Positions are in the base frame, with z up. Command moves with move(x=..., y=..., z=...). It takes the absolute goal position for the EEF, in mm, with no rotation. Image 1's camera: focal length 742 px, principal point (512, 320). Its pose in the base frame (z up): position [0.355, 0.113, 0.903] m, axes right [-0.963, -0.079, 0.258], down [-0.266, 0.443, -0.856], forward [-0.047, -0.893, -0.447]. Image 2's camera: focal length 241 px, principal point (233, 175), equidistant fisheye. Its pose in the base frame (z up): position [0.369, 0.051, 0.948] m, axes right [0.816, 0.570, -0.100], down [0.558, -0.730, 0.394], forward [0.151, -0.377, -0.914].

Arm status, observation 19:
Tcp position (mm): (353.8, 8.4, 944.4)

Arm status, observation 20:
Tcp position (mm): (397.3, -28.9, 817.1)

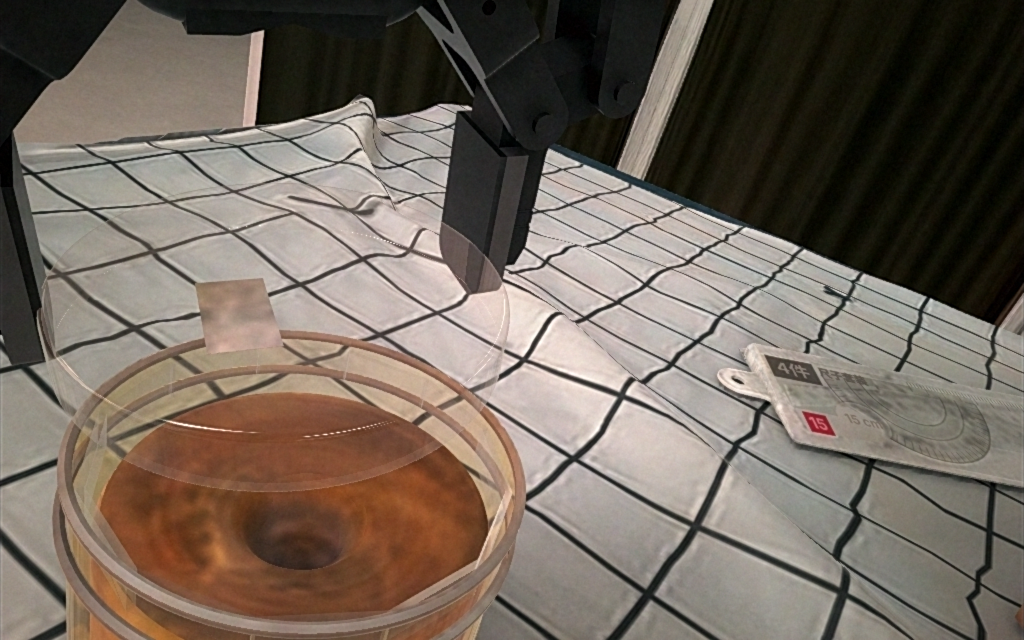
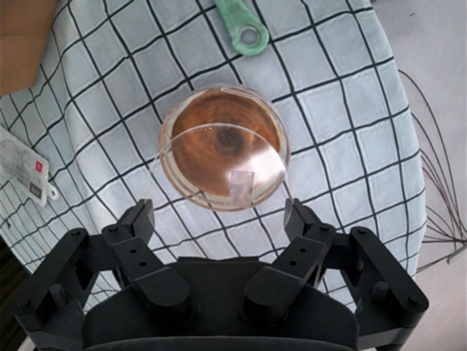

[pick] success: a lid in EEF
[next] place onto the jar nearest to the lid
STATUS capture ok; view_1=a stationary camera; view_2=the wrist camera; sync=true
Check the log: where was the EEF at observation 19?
(353.8, 8.4, 944.4)

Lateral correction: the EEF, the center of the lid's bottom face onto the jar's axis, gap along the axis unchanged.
move(x=385.3, y=-10.7, z=817.1)
